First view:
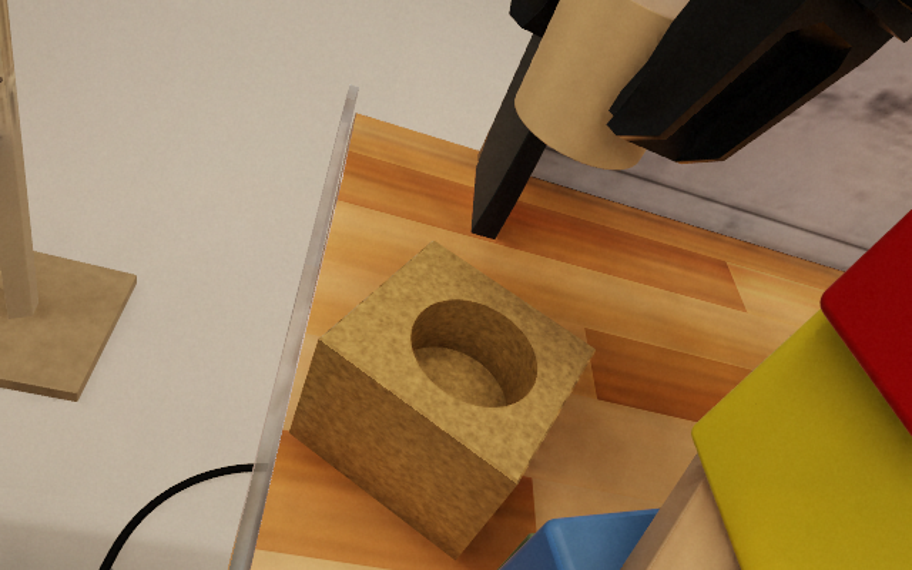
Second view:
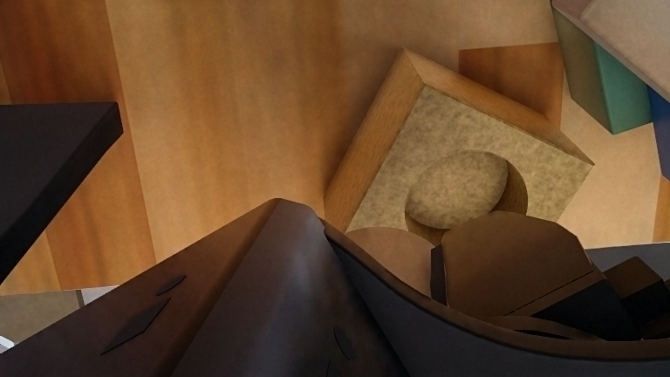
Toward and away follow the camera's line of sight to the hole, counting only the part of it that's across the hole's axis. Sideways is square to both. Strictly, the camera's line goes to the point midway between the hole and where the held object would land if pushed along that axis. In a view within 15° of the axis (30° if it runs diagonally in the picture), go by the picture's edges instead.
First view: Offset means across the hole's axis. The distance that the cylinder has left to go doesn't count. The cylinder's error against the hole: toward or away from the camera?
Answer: Away

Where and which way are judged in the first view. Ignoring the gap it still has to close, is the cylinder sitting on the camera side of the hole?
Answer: No

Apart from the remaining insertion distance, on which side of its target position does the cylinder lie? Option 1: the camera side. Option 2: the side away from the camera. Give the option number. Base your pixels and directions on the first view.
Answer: 2
